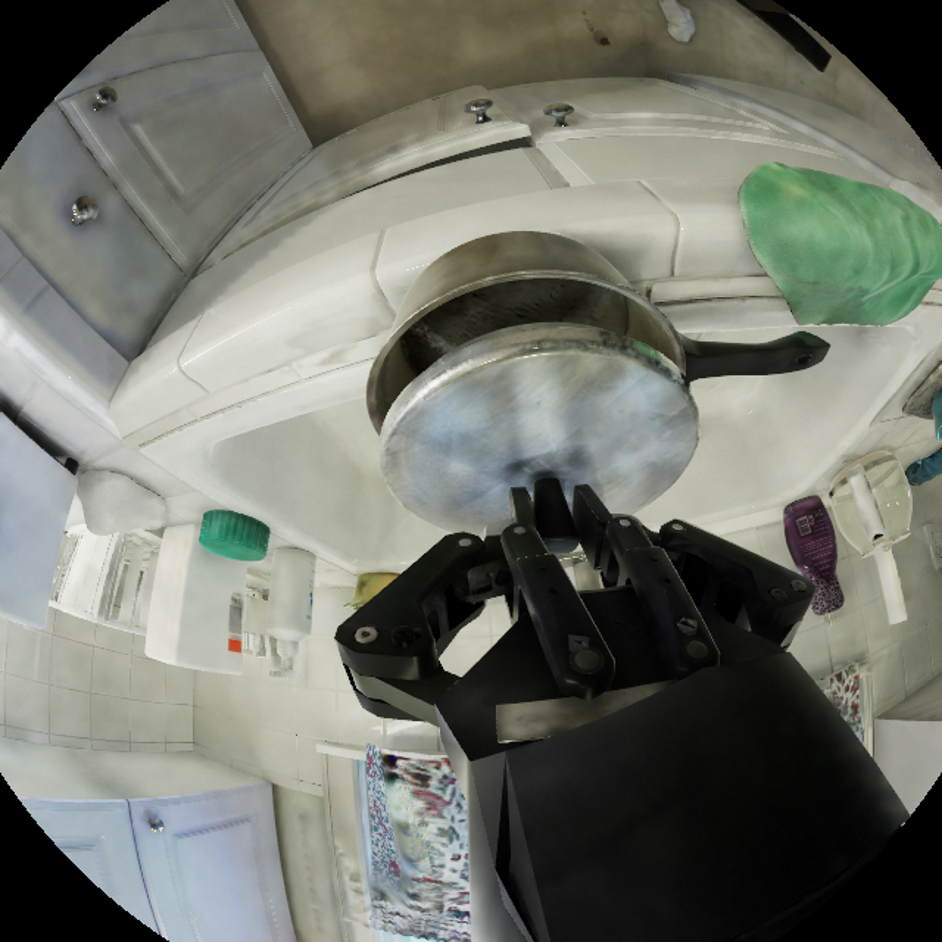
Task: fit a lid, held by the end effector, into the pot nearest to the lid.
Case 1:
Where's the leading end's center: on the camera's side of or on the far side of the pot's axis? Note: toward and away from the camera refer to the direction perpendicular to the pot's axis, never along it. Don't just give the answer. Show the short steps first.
Leading end at (539, 437), pot at (531, 411)
Gap along the axis ≈ 8.0 mm
Pushed straight in, it lands at (536, 424)
Its miss has a component of 14.2 px away from the camera
Scale that way ≈ 1.15 px/mm
Offset = 14.2 / 1.15 = 12.3 mm
Answer: Far side
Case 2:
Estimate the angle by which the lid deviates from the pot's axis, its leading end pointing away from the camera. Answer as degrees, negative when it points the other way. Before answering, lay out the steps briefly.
Leading end at (539, 437)
50 mm back along its center line: (553, 527)
If it were straight, that would be at (553, 531)
The difference has a component of 3.3 px towards the camera
At about 0.74 px/mm, that's 3.3 / 0.74 = 4.5 mm
Its tail end leans asin(4.5 / 50) = 5° that way, so its leading end points away from the camera
Answer: +5
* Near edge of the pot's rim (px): (504, 281)
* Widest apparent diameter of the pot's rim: 311 px
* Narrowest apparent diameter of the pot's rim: 202 px
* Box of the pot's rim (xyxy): [371, 277, 680, 483]
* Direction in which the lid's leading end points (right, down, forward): [-0.03, -0.83, 0.56]
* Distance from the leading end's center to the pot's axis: 12.4 mm
